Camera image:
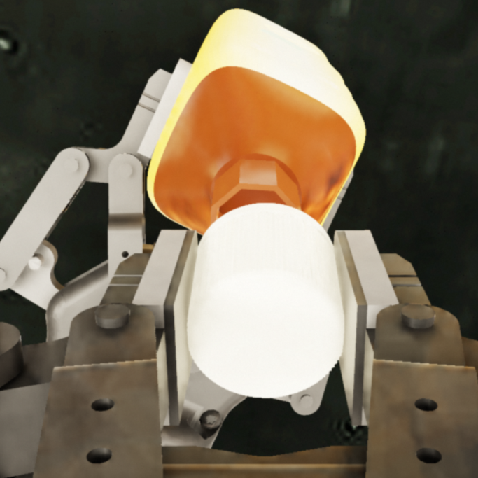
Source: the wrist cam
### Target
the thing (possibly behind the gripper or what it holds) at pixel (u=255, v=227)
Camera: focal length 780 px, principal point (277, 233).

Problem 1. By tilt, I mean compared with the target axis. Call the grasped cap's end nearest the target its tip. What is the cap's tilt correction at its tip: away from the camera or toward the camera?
The tip needs 9.1° away from the camera.

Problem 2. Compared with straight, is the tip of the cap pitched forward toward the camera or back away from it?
The tip is pitched forward toward the camera.

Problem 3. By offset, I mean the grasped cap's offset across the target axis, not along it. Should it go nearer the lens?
No

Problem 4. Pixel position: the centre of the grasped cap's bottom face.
(265, 264)

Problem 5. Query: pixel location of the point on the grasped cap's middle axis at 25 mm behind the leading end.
(266, 339)

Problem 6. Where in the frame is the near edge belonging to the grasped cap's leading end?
(265, 202)

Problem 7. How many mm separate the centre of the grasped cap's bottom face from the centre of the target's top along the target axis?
28.3 mm

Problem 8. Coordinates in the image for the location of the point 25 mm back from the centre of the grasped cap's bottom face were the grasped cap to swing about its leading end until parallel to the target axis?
(267, 320)

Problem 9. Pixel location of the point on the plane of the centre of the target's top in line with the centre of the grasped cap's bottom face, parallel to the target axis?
(264, 218)
